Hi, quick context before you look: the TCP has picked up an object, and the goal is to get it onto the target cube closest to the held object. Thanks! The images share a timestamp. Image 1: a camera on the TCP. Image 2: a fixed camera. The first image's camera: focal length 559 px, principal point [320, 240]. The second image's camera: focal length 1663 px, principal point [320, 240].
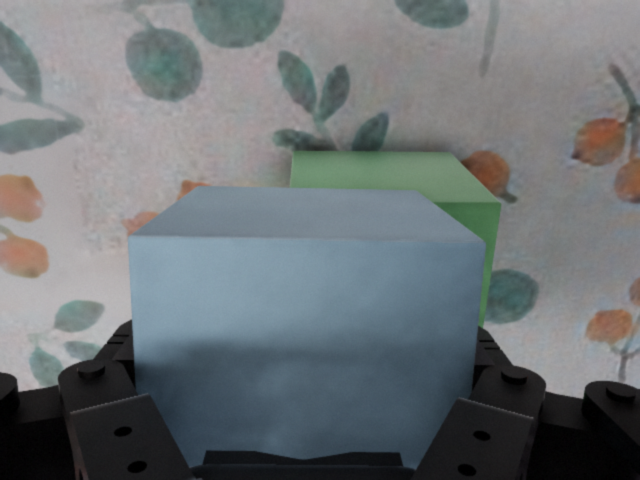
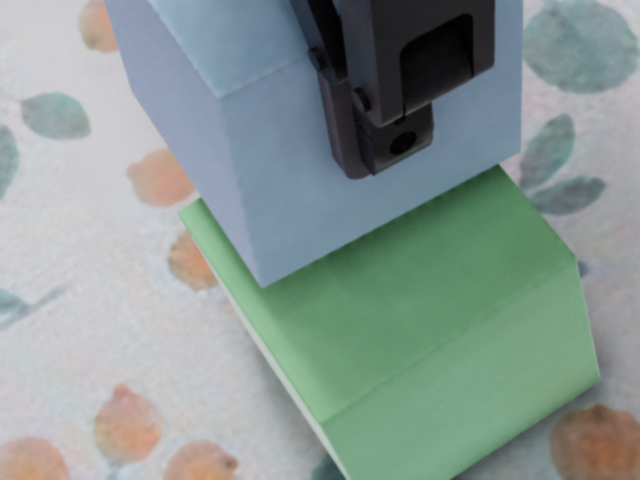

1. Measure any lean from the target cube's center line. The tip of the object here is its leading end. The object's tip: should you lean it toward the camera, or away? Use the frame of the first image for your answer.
toward
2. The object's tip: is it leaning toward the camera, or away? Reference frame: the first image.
away
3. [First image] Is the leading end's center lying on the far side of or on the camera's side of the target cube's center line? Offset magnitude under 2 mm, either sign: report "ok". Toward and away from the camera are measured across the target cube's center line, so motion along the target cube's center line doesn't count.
Camera's side
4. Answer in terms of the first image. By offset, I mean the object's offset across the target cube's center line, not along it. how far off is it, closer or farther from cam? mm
closer, 10.6 mm
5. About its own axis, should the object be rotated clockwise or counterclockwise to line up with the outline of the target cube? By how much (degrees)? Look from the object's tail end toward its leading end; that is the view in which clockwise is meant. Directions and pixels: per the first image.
1 degree counterclockwise
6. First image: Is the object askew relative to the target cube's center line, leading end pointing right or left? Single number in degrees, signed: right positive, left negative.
-1
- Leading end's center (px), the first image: [305, 293]
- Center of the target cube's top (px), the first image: [388, 298]
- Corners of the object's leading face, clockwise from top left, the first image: [196, 185], [417, 190], [403, 391], [202, 388]
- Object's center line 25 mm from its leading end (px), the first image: [305, 322]
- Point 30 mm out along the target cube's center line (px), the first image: [402, 345]
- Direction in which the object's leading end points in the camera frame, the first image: [-0.02, -0.24, 0.97]
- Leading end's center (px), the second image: [321, 121]
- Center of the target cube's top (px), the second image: [368, 232]
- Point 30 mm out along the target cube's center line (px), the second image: [342, 166]
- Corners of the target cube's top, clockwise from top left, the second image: [174, 210], [414, 59], [578, 256], [317, 426]
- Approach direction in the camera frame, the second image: [0.22, 0.48, 0.85]
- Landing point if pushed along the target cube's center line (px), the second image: [328, 138]
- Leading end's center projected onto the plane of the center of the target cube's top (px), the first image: [305, 282]
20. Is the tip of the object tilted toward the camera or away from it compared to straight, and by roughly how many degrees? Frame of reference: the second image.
Toward the camera, 2°
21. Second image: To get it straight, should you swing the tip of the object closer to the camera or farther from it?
farther
